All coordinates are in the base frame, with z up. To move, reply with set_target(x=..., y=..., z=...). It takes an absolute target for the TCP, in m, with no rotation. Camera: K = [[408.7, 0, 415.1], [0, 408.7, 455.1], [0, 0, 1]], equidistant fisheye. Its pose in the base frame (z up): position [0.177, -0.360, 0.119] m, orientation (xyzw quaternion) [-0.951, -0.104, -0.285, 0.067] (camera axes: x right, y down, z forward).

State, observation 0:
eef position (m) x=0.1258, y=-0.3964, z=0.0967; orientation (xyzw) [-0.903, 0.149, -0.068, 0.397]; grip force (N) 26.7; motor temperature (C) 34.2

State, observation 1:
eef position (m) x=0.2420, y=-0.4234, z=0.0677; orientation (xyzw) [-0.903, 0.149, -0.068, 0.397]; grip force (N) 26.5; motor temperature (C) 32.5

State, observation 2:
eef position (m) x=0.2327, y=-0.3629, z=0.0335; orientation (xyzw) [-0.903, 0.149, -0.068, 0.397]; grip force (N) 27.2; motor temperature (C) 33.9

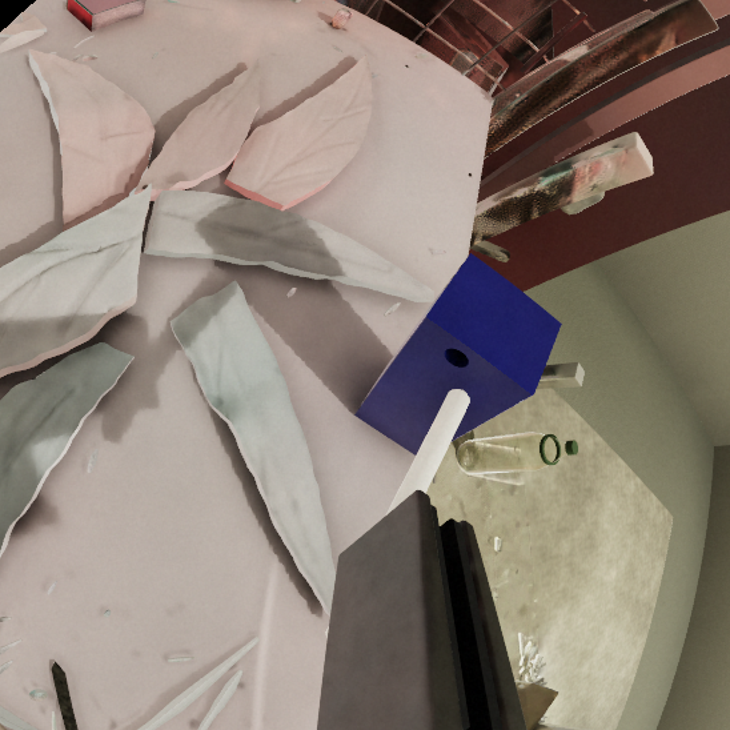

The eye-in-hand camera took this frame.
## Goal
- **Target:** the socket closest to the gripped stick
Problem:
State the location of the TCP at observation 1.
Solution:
x=0.2420, y=-0.4234, z=0.0677
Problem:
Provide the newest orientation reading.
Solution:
[-0.903, 0.149, -0.068, 0.397]
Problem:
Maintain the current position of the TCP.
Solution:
set_target(x=0.2327, y=-0.3629, z=0.0335)
